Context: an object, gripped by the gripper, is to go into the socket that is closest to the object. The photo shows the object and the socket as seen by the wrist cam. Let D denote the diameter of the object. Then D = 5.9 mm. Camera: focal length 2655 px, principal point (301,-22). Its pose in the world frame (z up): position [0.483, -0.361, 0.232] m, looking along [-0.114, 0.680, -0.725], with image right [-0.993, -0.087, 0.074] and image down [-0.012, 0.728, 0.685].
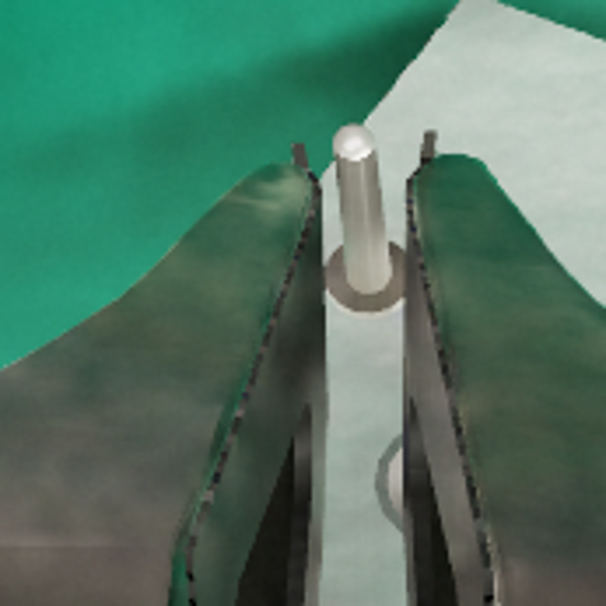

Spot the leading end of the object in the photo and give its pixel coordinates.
(370,290)
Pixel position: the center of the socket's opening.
(456,480)
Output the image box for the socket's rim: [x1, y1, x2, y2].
[387, 423, 526, 538]
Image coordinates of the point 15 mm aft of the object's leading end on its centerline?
(357,173)
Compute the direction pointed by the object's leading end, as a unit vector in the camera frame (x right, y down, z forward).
[0.07, 0.59, 0.81]
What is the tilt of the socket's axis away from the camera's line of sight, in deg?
35.5
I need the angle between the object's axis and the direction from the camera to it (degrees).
29.3
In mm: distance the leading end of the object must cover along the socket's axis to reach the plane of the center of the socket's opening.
22.5 mm
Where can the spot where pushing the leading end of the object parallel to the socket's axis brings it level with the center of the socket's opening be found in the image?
(389,486)
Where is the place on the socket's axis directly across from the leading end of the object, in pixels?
(443,283)
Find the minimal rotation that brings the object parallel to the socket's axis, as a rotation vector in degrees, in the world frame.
[10, 2, -1]
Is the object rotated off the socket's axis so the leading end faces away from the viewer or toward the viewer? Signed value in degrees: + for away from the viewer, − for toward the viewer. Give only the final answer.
10.3
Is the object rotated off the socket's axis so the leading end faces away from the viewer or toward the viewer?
away
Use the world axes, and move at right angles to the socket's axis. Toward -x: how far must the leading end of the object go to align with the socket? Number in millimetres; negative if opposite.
4.9
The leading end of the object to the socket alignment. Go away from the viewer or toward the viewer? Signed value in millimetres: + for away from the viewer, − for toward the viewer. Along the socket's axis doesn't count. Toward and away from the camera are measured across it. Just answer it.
0.1
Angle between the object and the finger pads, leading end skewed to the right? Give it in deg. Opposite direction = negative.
2.5
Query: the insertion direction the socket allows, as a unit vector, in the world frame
[-0.17, 0.99, 0.00]
